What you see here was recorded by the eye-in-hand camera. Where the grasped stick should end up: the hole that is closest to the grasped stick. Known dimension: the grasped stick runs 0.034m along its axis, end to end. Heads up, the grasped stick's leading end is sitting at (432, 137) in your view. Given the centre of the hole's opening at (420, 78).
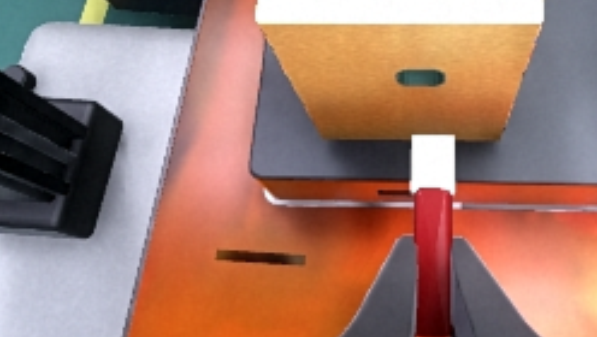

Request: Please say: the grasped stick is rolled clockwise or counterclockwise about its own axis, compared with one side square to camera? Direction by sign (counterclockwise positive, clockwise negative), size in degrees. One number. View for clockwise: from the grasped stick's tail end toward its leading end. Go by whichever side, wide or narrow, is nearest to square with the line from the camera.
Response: -1

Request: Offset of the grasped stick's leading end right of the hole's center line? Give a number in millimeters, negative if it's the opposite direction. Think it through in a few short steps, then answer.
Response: Leading end at (432, 137), hole at (420, 78)
Gap along the axis ≈ 12.1 mm
Pushed straight in, it lands at (433, 78)
Its miss has a component of 12.2 px right
Scale that way ≈ 5.1 px/mm
Offset = 12.2 / 5.1 = 2.4 mm
So: 2.4
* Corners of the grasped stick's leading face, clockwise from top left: (411, 135), (454, 136), (453, 140), (411, 139)
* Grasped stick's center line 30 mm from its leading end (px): (432, 312)
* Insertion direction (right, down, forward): [0.02, -0.90, 0.43]
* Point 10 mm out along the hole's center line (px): (420, 127)
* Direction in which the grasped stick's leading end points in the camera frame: [0.02, -0.93, 0.37]
